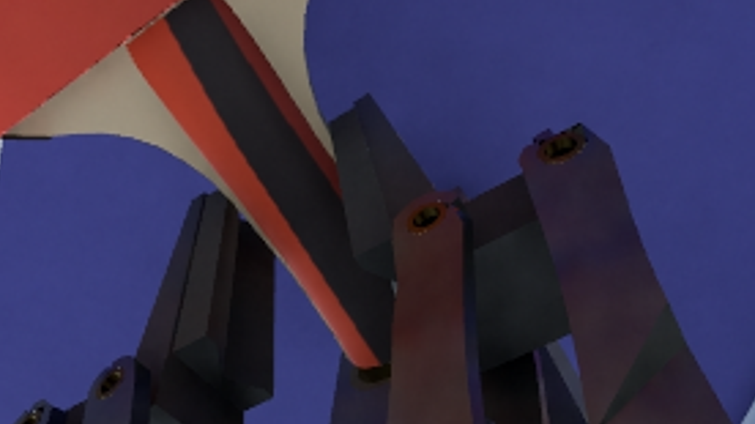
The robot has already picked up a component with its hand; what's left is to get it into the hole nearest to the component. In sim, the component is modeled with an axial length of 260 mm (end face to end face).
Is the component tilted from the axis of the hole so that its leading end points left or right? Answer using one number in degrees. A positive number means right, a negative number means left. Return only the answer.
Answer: -1.1

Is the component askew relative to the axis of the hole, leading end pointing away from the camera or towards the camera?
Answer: Away

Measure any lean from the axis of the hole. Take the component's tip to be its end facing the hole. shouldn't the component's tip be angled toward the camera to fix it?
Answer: yes

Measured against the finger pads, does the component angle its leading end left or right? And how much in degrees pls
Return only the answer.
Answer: 1.2° right
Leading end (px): [399, 329]
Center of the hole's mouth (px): [408, 342]
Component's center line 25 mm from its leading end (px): [355, 269]
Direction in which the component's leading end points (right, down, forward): [0.54, 0.73, 0.41]
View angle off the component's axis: 53.0°
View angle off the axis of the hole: 64.9°
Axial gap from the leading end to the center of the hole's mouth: 5 mm
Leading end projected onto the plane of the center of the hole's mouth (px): [408, 341]
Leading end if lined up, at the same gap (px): [399, 330]
